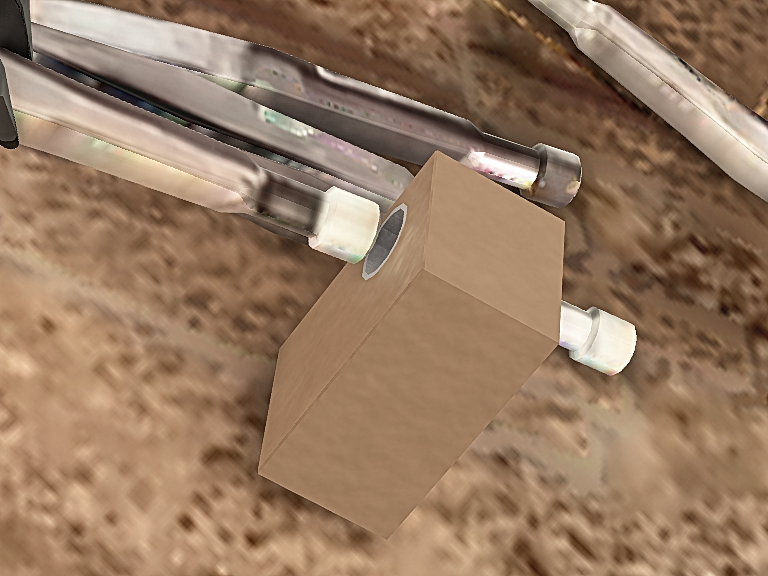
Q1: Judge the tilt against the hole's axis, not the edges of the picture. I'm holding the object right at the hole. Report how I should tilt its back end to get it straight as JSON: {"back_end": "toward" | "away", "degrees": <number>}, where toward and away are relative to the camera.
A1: {"back_end": "away", "degrees": 5}
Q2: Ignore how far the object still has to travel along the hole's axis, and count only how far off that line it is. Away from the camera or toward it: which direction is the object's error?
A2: Away from the camera.
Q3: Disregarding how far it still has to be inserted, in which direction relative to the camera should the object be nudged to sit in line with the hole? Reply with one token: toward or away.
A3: toward
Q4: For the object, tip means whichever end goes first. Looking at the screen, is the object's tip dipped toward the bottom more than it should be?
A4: No
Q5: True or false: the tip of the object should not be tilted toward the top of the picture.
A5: True
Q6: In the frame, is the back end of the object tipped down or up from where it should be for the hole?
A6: down
